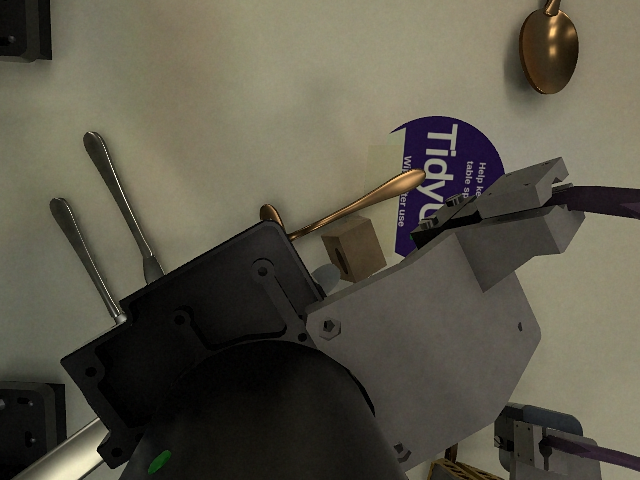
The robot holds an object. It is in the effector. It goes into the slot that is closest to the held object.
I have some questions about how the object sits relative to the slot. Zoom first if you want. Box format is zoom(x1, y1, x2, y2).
zoom(290, 220, 390, 320)
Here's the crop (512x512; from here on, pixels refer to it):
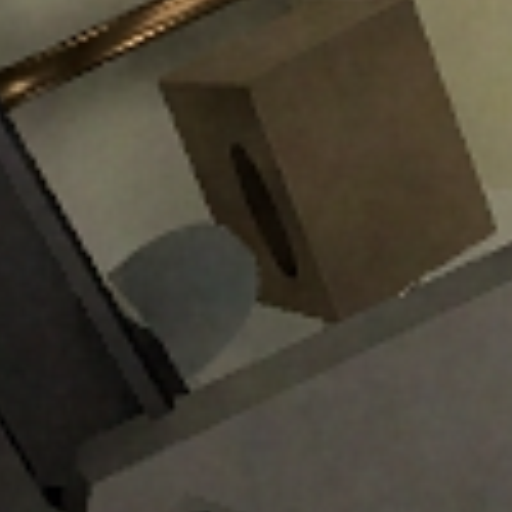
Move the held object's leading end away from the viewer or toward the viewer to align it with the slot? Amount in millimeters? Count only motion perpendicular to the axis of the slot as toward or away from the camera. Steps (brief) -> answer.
Leading end at (245, 253), slot at (263, 211)
Gap along the axis ≈ 9.5 mm
Pushed straight in, it lands at (305, 218)
Its miss has a component of 32.3 px toward the viewer
Scale that way ≈ 3.35 px/mm
Offset = 32.3 / 3.35 = 9.6 mm
=> away, 9.6 mm
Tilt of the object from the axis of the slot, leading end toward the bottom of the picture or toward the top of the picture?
up
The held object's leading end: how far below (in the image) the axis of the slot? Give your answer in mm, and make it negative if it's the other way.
3.4
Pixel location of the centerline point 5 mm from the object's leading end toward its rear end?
(215, 275)
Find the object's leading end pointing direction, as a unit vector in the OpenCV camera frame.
[0.75, -0.49, 0.45]
